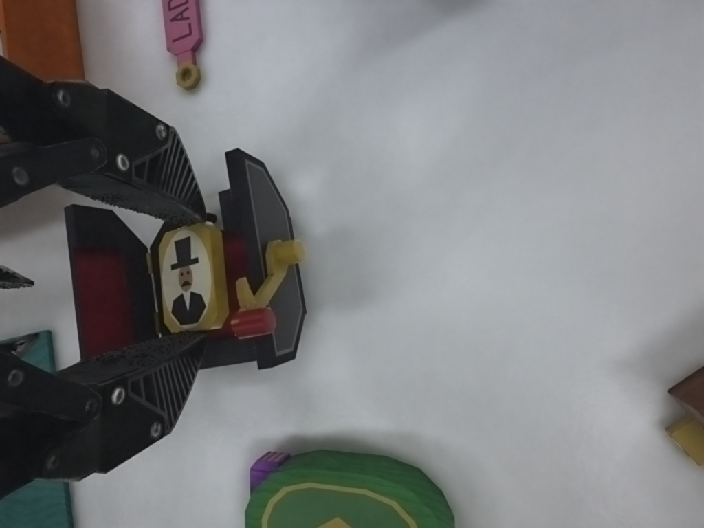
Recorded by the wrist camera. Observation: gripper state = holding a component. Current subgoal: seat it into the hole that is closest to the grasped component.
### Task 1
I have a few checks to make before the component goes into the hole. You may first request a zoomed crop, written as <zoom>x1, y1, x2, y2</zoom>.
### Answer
<zoom>80, 220, 320, 460</zoom>
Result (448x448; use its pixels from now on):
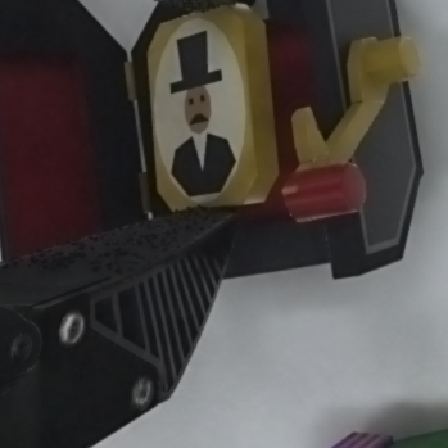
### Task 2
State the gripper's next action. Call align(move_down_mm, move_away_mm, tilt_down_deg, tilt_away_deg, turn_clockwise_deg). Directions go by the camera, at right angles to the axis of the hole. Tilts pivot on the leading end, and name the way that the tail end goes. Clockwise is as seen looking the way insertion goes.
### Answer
align(3.9, -2.5, 0, -14, -2)
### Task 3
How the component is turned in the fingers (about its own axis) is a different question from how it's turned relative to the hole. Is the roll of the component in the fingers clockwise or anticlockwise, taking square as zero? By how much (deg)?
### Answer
8.6° anticlockwise
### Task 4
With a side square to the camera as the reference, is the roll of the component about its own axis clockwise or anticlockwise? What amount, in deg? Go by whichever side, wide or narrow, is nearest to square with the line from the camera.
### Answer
9.0° anticlockwise
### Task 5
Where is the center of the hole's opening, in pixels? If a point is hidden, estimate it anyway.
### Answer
[256, 125]
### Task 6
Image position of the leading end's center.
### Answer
[222, 109]
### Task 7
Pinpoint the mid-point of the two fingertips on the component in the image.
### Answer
[226, 108]
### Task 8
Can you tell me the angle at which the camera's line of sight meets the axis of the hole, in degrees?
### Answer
36.3
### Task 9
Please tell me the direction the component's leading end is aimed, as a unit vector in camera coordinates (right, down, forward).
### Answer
[0.54, 0.03, 0.84]
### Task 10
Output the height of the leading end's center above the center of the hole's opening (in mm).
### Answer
10.6
